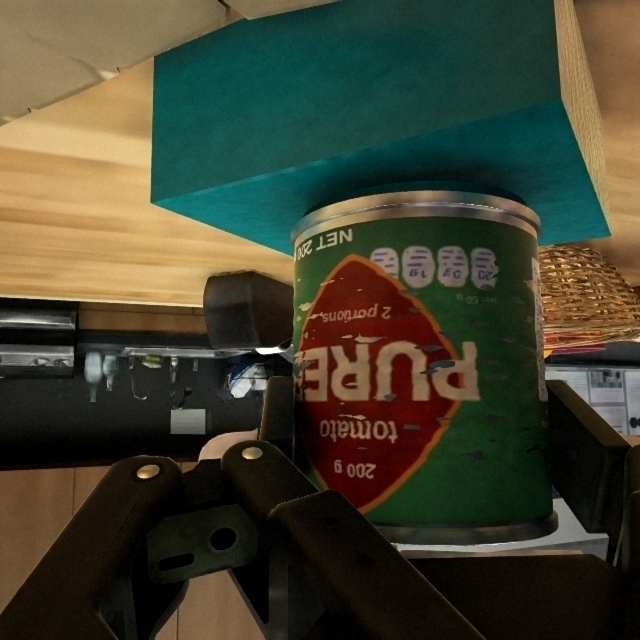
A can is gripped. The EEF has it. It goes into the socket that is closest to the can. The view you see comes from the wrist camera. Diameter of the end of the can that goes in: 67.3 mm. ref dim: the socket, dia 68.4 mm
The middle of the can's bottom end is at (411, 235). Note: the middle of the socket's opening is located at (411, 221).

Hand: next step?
Move the can 19 mm farther from the camera. Then guide it straight in.
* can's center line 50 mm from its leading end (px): (415, 417)
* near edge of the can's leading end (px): (410, 190)
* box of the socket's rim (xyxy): [301, 180, 527, 249]
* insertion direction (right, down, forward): [-0.02, -0.99, 0.14]
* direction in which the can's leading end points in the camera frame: [0.01, -0.99, 0.16]
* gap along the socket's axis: 10 mm
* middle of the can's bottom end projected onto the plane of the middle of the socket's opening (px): (410, 201)
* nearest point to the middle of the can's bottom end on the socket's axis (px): (412, 251)
